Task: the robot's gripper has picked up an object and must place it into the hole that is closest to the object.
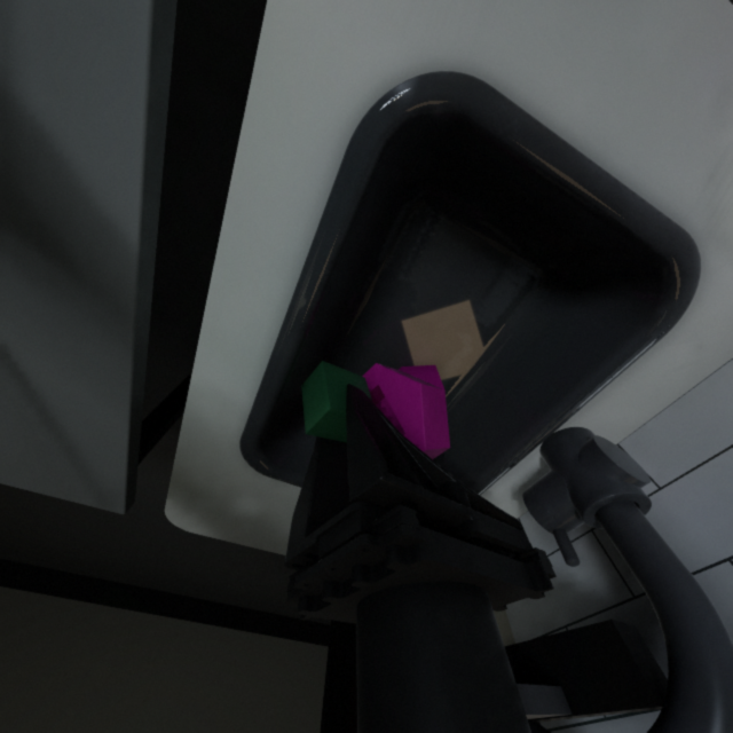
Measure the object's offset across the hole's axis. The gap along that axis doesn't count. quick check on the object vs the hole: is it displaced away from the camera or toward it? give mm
away from the camera, 10.5 mm
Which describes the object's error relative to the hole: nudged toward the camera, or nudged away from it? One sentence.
It's nudged away from the camera.
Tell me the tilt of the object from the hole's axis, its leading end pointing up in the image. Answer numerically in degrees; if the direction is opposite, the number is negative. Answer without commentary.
-10
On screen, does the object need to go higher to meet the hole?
No
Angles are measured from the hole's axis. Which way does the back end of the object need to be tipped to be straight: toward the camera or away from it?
The back end needs to be tipped toward the camera.
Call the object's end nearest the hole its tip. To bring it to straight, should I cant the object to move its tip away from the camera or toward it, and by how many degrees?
Tip away from the camera, 13°
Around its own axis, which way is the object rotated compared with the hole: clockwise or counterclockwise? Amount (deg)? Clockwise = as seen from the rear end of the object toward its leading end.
clockwise, 1°
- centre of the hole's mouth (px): [377, 419]
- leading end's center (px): [359, 409]
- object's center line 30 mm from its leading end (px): [322, 398]
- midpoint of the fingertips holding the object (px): [343, 400]
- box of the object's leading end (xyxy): [344, 377, 378, 444]
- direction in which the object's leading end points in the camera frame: [0.76, 0.32, 0.57]
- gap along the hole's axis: 6.8 mm
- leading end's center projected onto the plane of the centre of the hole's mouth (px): [366, 410]
